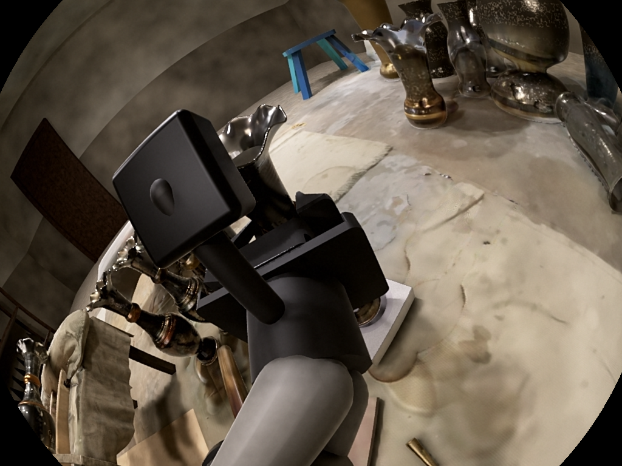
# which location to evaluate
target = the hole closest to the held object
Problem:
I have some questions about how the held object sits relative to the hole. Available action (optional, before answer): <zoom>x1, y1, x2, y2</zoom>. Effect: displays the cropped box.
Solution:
<zoom>240, 150, 440, 350</zoom>
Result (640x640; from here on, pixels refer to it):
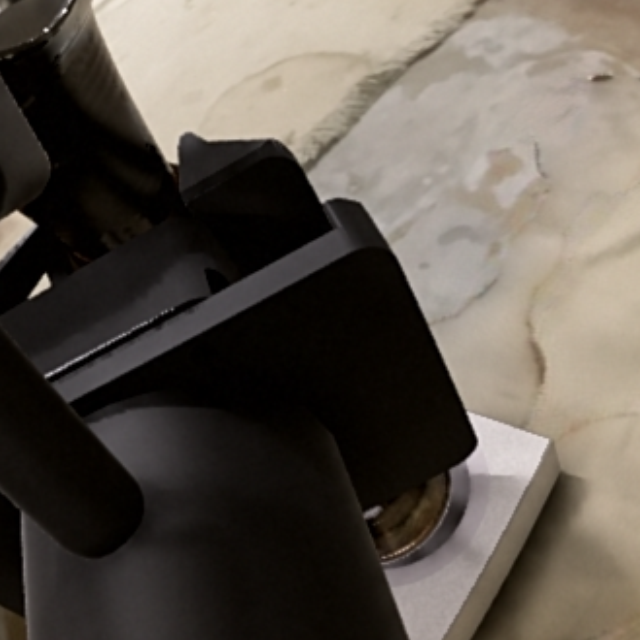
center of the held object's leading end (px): [375, 490]
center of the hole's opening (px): [391, 493]
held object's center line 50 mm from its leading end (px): [343, 455]
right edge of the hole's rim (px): [469, 472]
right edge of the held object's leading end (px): [451, 470]
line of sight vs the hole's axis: 29°
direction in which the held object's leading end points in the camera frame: [0.44, 0.56, 0.70]
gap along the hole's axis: 14 mm
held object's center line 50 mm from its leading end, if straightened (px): [340, 447]

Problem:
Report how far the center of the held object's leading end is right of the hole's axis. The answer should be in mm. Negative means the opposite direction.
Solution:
-5

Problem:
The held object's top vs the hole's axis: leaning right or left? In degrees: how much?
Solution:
right, 1°

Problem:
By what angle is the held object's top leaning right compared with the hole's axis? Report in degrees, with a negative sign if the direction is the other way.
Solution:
+1

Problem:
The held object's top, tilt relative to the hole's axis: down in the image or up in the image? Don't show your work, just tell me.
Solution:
down

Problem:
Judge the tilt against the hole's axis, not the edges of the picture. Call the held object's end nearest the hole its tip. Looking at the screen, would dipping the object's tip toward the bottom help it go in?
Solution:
Yes

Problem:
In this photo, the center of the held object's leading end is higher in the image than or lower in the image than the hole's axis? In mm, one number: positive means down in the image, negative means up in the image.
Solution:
+3
